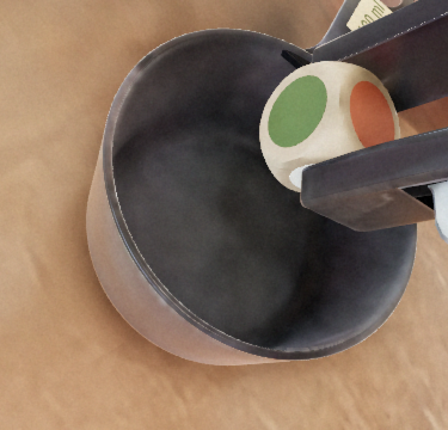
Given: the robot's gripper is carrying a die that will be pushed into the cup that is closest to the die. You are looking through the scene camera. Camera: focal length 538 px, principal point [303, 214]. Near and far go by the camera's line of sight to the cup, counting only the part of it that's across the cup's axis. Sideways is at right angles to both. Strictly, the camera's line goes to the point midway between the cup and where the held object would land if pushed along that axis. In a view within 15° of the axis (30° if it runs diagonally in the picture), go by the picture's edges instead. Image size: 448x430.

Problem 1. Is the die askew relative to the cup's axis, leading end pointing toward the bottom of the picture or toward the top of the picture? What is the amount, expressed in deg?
up, 18.3°
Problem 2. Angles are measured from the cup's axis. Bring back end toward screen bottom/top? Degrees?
Toward screen top, 18.3°
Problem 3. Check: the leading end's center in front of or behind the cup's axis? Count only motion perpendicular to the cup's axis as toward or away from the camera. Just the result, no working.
in front
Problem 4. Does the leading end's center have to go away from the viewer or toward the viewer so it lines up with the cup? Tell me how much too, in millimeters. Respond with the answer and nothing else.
away, 1.7 mm
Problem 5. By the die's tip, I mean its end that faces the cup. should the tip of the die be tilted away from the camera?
yes
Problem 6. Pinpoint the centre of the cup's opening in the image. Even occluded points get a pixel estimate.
[284, 176]
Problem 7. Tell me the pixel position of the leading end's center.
[292, 146]
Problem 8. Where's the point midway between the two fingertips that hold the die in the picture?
[333, 141]
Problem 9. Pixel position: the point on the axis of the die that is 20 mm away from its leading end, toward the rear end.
[367, 120]
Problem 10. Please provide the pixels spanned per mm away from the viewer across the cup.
3.2
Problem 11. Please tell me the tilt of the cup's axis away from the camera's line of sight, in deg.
42.3°
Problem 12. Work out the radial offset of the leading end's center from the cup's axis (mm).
4.3 mm
